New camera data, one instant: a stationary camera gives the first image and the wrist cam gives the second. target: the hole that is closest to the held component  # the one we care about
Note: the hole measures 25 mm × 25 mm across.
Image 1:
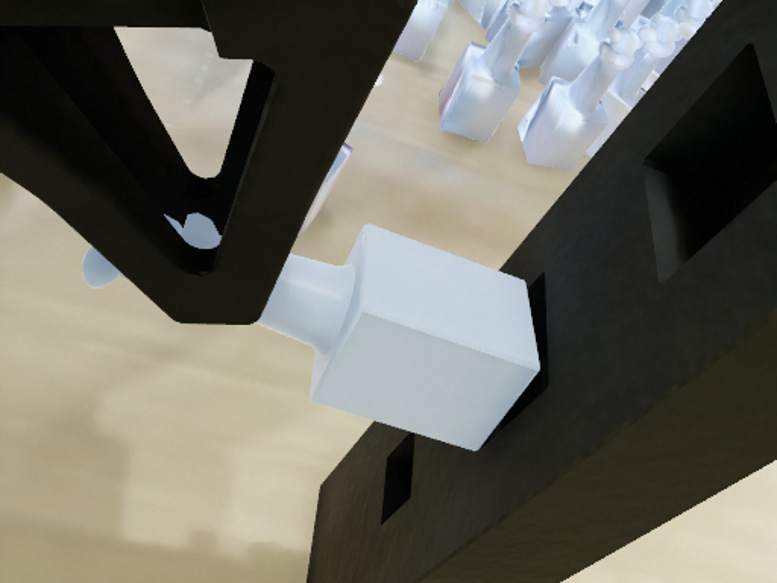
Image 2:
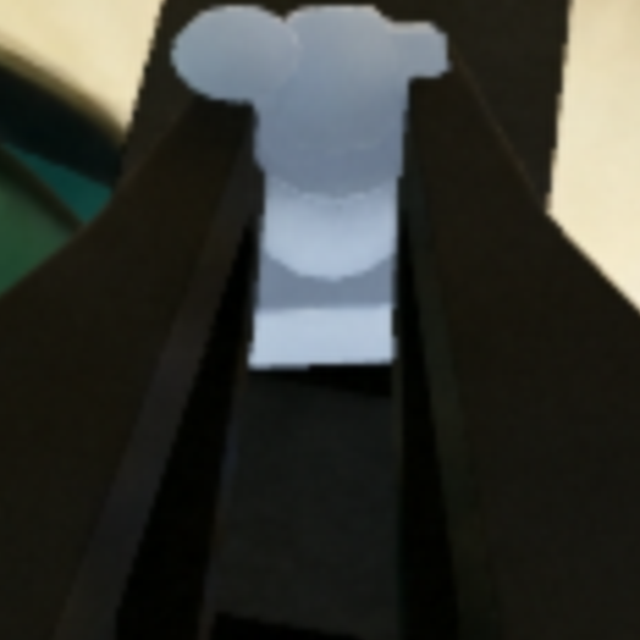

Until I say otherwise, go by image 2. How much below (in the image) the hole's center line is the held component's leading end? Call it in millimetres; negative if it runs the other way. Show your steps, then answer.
Leading end at (326, 271), hole at (325, 288)
Gap along the axis ≈ 0.9 mm
Pushed straight in, it lands at (326, 273)
Its miss has a component of 15.9 px up in the image
Scale that way ≈ 7.63 px/mm
Offset = 15.9 / 7.63 = 2.1 mm
=> -2.1

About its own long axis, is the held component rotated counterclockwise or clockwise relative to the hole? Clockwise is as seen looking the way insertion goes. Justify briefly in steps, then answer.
Across its leading end, its midline runs from (228, 274) to (423, 266)
Matched to the hole, that would run from (230, 253) to (422, 287)
So it's rolled about 13° counterclockwise
=> Counterclockwise

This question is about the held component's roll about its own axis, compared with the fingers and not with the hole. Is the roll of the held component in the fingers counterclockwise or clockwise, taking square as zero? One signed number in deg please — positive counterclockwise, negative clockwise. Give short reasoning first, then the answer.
Across its leading end, its midline runs from (228, 274) to (423, 266)
Square in the fingers, that would run from (228, 265) to (423, 275)
So it's rolled about 6° counterclockwise
=> 6

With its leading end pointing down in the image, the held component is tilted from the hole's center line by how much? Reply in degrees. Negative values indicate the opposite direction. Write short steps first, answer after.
Leading end at (326, 271)
50 mm back along its center line: (332, 145)
If it were straight, that would be at (321, 136)
The difference has a component of 9.3 px down in the image
At about 10.35 px/mm, that's 9.3 / 10.35 = 0.9 mm
Its rear end leans asin(0.9 / 50) = 1° that way, so its leading end points up in the image
=> -1
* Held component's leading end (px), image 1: (502, 365)
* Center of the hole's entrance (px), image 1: (512, 360)
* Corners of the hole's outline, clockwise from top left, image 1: (544, 269), (549, 386), (480, 449), (482, 339)
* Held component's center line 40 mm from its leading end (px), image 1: (299, 297)
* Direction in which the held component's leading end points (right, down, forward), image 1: [0.92, 0.32, 0.24]
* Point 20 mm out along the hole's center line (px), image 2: (323, 247)
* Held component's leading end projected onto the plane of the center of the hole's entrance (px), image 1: (506, 367)

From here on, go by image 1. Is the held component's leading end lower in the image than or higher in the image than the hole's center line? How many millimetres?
Lower, 1.4 mm
